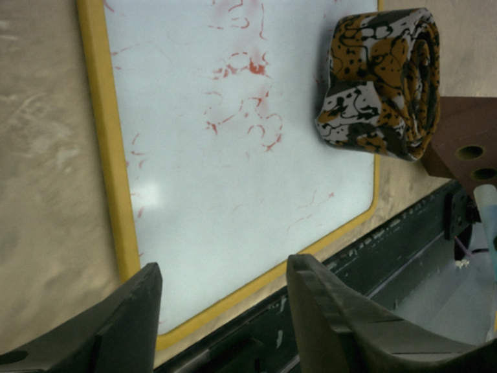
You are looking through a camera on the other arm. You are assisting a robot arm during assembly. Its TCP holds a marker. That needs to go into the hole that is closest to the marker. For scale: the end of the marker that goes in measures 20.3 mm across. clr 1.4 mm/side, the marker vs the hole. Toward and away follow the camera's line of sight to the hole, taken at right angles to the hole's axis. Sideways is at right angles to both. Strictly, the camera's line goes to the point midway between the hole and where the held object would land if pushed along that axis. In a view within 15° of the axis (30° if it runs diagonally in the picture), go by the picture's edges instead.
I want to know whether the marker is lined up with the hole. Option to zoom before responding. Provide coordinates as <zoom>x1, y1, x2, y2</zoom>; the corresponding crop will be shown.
<zoom>387, 150, 497, 260</zoom>
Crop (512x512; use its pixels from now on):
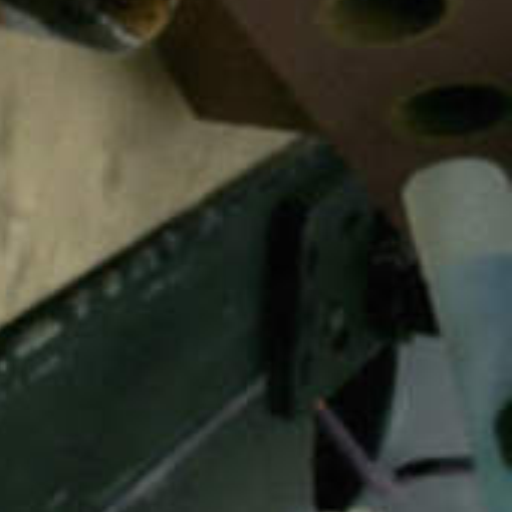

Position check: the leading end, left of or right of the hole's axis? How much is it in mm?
Left, 2.5 mm

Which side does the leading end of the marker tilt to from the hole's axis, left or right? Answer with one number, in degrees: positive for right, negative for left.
-4.1

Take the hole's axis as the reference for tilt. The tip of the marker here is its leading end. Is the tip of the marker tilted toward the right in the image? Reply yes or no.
no

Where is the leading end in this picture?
(453, 180)

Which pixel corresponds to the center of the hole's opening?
(453, 111)

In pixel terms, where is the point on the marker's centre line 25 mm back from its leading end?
(479, 276)

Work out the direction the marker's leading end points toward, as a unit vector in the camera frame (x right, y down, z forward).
[0.07, -0.83, 0.55]

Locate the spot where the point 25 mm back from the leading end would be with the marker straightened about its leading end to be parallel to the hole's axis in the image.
(470, 279)

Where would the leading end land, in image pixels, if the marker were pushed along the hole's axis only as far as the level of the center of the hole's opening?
(440, 109)
